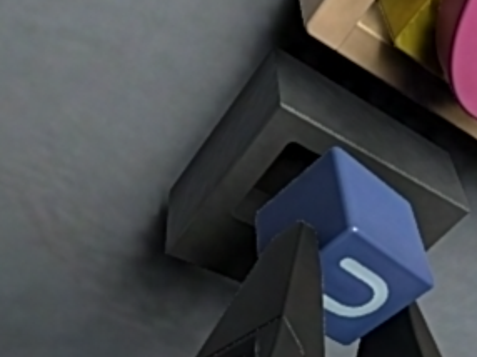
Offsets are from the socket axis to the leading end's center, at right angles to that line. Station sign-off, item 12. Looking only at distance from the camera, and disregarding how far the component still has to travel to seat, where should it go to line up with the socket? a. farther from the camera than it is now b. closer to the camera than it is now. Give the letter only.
a

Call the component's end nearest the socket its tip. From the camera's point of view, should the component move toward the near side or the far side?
Toward the far side.

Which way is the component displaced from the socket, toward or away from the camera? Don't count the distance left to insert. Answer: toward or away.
toward

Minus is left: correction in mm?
-7.1 mm

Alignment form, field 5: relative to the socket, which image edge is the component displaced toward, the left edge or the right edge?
Right edge

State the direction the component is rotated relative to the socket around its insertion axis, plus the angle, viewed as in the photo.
clockwise, 9°
